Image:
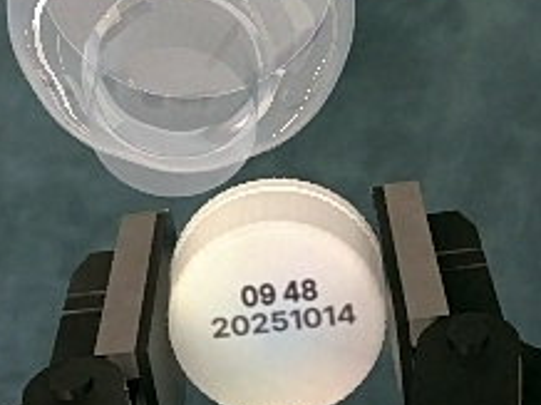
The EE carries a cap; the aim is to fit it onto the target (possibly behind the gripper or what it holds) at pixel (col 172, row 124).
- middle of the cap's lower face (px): [278, 278]
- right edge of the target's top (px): [257, 125]
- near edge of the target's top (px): [172, 46]
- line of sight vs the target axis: 28°
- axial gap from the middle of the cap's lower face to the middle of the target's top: 17.7 mm
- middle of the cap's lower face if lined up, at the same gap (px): [167, 184]
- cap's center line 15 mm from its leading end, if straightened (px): [280, 342]
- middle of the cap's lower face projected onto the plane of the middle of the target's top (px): [275, 213]
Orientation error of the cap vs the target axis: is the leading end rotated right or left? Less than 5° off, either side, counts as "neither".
neither
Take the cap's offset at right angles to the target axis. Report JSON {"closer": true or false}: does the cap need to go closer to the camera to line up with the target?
{"closer": true}
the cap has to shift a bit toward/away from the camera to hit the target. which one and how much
toward, 15.2 mm
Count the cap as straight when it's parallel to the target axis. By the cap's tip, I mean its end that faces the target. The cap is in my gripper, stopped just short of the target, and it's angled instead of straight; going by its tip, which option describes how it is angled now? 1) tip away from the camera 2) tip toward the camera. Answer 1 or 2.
1
